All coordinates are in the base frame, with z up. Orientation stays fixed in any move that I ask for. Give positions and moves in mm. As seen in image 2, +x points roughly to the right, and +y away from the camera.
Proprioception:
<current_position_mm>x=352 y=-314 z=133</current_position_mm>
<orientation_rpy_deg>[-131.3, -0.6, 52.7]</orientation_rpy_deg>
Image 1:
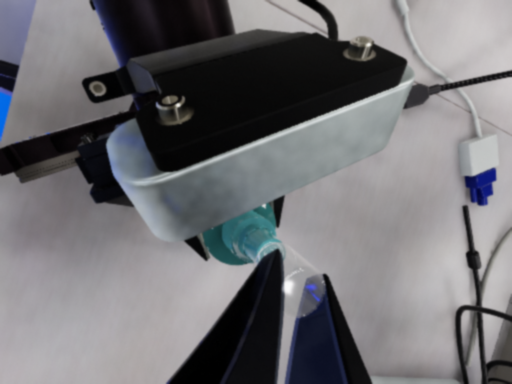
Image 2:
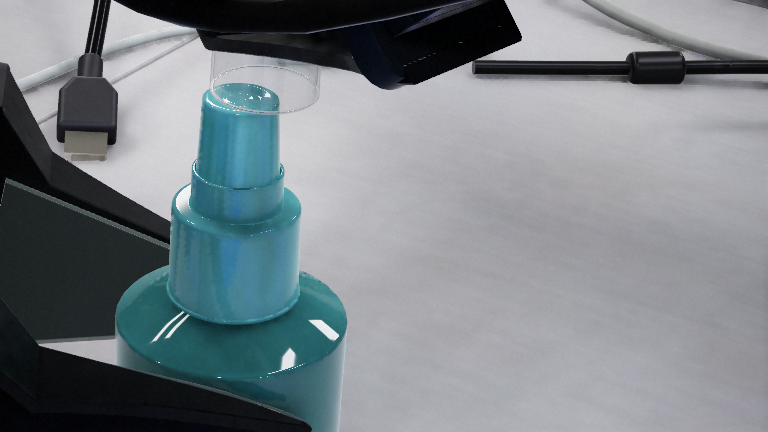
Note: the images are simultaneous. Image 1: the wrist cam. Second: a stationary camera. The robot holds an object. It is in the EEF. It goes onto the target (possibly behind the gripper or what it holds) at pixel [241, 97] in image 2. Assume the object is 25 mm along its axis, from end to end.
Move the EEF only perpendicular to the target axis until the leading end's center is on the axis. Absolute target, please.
x=348 y=-315 z=133

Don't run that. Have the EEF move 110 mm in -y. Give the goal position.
x=352 y=-424 z=133
